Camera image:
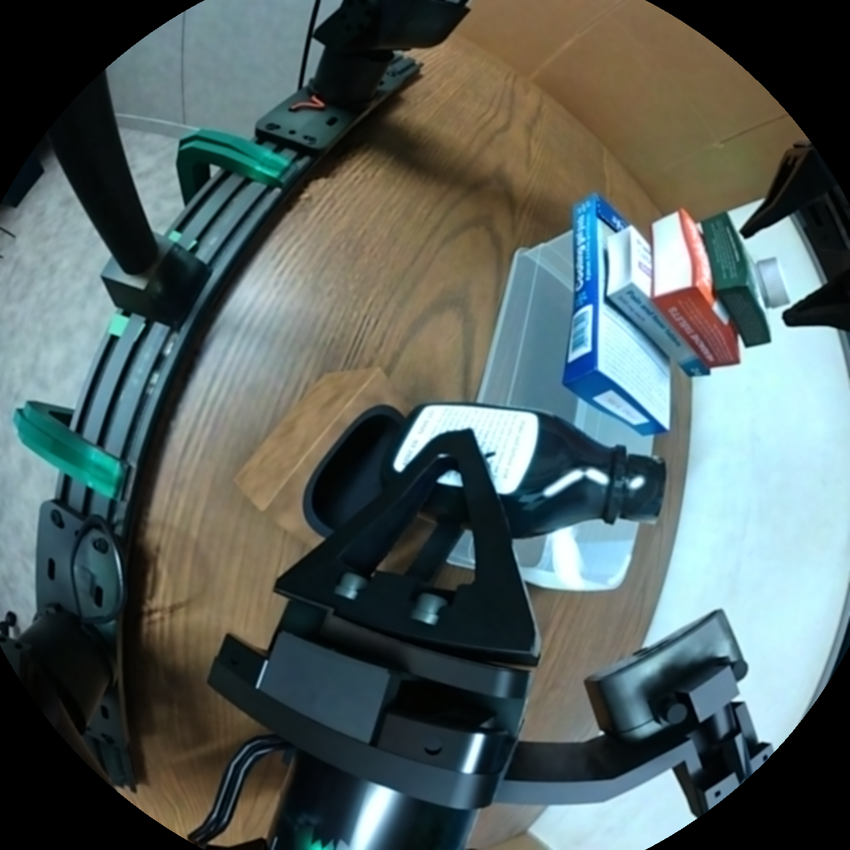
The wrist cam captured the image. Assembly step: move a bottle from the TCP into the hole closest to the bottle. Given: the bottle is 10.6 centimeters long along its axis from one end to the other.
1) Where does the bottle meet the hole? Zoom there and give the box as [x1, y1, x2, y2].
[260, 230, 770, 740]
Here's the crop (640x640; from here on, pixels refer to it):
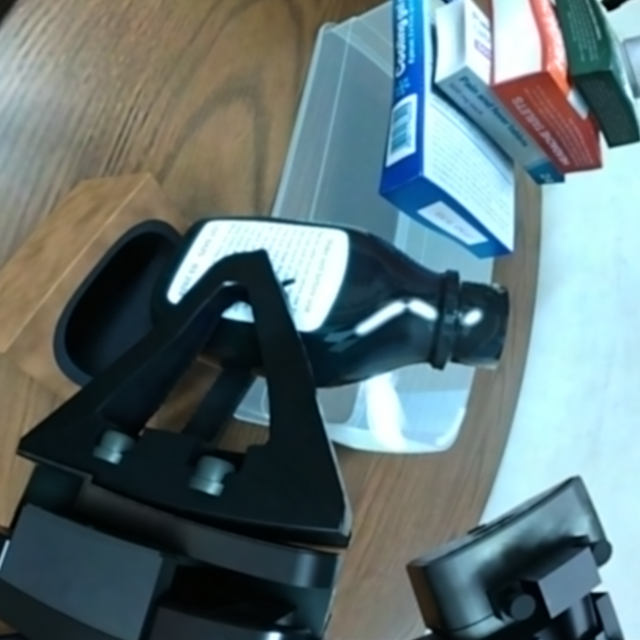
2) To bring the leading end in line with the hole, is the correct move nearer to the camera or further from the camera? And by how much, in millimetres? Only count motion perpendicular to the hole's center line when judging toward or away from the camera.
Nearer, 15 mm
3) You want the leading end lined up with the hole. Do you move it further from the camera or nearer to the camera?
Nearer
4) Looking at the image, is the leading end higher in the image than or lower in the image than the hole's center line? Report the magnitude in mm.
Higher, 14 mm
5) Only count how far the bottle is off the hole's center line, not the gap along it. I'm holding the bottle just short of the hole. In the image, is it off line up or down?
up
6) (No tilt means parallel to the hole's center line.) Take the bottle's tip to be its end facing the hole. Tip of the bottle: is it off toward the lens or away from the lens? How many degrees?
Toward the lens, 15°
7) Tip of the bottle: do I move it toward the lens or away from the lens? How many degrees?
Away from the lens, 15°
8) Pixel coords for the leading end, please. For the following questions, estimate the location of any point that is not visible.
(185, 279)
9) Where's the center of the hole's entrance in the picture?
(129, 304)
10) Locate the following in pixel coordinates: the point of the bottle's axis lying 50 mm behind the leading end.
(319, 301)
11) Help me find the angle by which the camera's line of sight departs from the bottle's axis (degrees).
57 deg
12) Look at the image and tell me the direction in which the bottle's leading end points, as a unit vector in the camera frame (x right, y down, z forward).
[-0.85, -0.10, 0.51]
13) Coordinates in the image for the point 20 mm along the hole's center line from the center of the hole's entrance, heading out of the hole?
(164, 316)
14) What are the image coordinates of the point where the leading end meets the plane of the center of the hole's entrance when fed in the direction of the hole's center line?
(171, 276)
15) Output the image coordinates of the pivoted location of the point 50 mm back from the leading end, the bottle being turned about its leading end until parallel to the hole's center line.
(302, 301)
